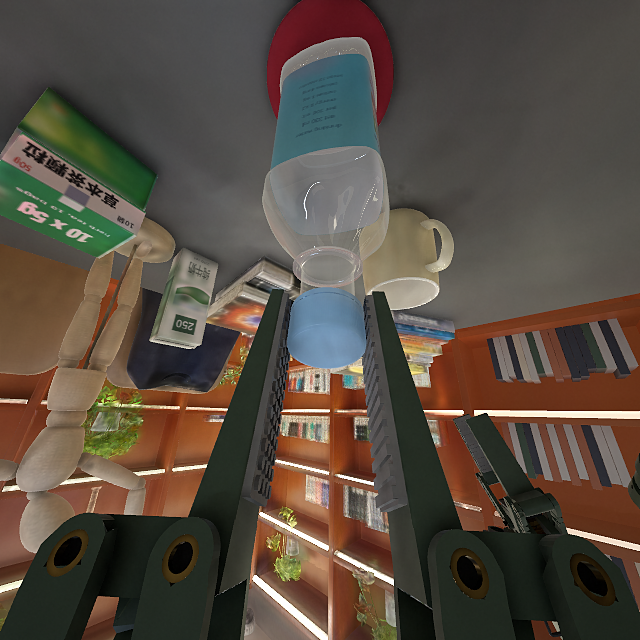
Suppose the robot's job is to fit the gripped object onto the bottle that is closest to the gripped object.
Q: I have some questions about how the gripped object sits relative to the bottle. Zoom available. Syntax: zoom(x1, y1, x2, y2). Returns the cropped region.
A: zoom(190, 200, 390, 400)
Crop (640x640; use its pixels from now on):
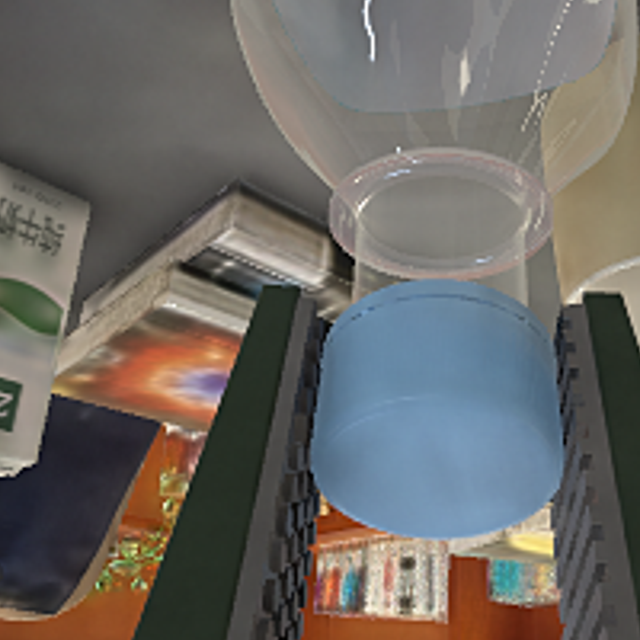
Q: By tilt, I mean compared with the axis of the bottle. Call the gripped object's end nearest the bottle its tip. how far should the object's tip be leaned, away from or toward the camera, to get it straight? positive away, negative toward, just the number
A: -19°
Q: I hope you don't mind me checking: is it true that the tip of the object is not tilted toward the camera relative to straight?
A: Yes
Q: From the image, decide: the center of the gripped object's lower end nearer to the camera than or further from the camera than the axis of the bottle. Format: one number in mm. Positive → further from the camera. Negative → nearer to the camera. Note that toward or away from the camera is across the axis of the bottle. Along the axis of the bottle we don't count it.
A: -2.1
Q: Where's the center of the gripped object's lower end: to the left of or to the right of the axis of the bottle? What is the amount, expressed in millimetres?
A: 0.0 mm
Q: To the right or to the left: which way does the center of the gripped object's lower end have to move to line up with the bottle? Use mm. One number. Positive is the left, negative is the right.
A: 0.0
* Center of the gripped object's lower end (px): [438, 364]
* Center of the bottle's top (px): [440, 227]
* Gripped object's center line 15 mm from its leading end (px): [436, 454]
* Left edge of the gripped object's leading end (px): [323, 362]
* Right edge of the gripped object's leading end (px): [554, 366]
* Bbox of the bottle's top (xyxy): [328, 155, 553, 282]
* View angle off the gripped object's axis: 48 degrees
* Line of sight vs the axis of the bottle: 57 degrees
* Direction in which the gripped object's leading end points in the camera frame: [0.03, -0.76, 0.65]
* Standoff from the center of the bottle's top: 23.2 mm
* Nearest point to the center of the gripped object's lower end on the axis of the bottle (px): [438, 370]
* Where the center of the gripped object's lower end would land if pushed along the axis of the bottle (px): [440, 219]
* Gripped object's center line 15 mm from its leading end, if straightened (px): [437, 471]
